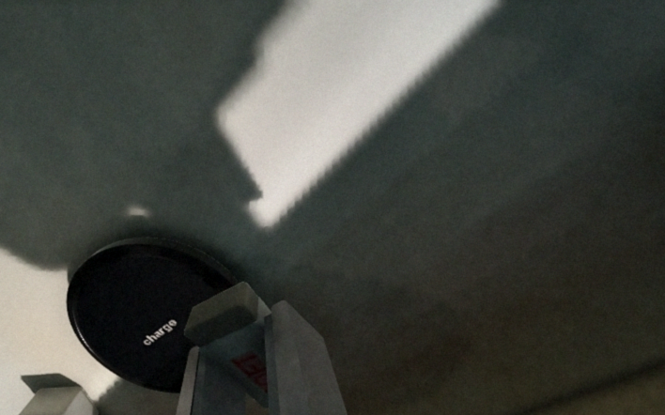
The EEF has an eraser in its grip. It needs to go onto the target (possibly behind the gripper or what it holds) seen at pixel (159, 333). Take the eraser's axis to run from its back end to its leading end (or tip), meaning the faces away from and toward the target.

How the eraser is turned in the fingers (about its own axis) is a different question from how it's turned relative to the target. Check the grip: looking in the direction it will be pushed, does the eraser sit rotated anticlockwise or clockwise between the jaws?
It sits rotated clockwise between the jaws.
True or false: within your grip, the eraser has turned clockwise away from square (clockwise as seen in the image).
True
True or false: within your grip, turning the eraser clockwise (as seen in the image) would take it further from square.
True
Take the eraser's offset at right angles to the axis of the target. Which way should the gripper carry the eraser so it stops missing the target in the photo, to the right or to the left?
It should carry it to the left.
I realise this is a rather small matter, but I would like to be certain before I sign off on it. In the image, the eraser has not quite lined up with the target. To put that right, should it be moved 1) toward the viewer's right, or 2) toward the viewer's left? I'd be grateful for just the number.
2
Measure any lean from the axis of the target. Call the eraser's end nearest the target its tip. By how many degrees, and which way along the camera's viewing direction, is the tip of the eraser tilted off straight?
3° toward the camera
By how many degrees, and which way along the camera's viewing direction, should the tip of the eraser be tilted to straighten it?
3° away from the camera
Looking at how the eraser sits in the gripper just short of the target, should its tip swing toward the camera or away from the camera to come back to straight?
Its tip should swing 3° away from the camera.
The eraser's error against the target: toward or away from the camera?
Toward
